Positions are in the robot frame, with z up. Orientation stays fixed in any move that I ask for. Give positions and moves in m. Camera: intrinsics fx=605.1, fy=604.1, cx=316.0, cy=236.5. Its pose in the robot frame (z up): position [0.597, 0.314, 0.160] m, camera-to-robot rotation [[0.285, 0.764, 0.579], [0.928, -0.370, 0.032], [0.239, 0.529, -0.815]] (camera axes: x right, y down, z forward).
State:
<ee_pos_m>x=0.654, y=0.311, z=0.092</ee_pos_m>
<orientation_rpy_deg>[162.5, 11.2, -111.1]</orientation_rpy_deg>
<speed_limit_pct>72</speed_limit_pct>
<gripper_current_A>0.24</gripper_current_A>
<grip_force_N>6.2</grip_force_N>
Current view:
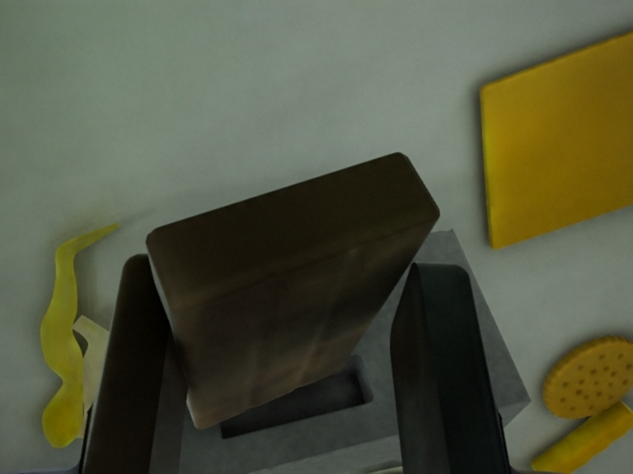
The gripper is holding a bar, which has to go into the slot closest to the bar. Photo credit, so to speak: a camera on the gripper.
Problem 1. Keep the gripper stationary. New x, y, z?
x=0.654, y=0.311, z=0.092
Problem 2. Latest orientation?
[162.5, 11.2, -111.1]
